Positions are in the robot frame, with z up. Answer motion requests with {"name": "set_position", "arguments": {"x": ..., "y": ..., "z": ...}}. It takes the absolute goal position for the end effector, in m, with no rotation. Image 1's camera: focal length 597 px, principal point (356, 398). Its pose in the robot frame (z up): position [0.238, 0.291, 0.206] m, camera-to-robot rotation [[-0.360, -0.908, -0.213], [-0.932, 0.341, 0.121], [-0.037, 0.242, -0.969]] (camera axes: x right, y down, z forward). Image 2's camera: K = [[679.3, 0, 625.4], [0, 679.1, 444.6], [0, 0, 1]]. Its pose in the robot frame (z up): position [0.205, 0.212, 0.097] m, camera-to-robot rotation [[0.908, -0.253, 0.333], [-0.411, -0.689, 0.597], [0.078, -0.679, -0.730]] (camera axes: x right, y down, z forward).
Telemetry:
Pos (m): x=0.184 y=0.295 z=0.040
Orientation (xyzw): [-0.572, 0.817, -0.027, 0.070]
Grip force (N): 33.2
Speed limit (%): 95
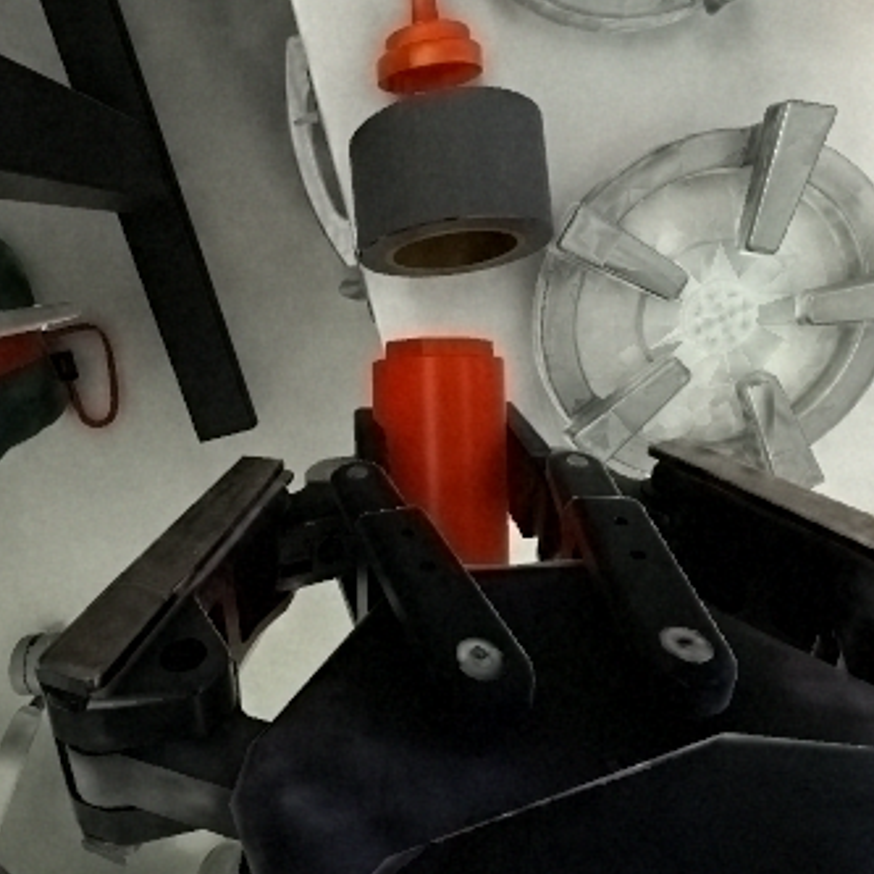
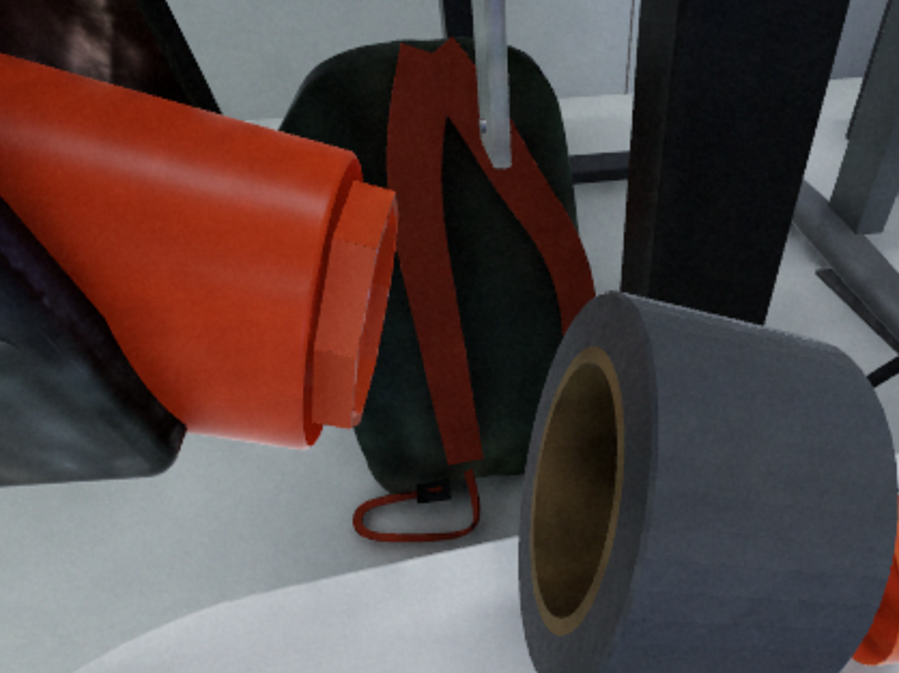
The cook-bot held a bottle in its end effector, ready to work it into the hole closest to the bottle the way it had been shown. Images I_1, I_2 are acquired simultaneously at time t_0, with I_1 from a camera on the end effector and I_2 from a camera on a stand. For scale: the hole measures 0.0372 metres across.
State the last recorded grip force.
33.2 N

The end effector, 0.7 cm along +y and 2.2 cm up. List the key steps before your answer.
Now at x=0.184 y=0.295 z=0.040
Move by x=0.000 y=0.007 z=0.022
x: 0.184 + 0.000 = 0.184
y: 0.295 + 0.007 = 0.302
z: 0.040 + 0.022 = 0.062
Answer: {"name": "set_position", "arguments": {"x": 0.184, "y": 0.302, "z": 0.062}}
